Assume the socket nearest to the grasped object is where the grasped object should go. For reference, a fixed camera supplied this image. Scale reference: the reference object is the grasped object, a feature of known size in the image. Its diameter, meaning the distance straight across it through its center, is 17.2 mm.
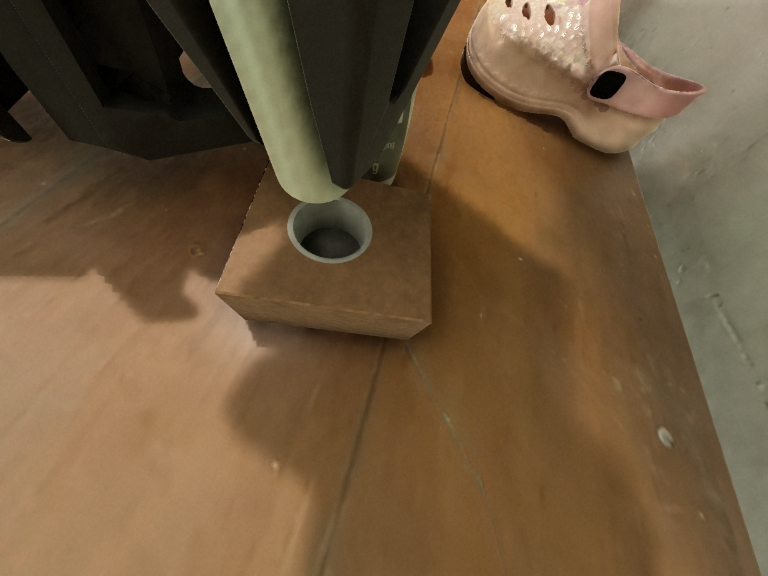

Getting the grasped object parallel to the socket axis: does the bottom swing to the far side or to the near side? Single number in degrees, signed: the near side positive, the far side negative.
+12
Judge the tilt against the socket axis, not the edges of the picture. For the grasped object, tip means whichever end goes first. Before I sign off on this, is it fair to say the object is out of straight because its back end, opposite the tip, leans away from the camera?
No
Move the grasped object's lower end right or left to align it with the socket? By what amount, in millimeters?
3 mm right
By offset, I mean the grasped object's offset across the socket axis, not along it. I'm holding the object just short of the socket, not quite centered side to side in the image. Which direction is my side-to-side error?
Leftward.
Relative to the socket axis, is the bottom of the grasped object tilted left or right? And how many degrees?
8° right
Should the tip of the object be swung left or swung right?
It should be swung left.
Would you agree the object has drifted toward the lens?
Yes
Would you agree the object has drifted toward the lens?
Yes
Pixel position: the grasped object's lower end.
x=316, y=168
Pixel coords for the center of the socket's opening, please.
x=331, y=227
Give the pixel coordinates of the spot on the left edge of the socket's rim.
x=292, y=225
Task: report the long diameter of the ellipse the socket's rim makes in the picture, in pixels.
75
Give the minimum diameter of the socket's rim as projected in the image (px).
59
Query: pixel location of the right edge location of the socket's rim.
x=367, y=228
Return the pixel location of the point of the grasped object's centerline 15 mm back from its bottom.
x=299, y=103
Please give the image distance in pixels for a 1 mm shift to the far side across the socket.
2.6
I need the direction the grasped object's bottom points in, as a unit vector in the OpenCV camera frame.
[-0.09, 0.20, 0.98]
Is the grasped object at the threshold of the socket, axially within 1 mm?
No
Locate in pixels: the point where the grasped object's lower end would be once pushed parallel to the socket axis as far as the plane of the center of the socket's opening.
x=320, y=233
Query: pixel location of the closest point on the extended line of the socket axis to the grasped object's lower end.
x=332, y=162
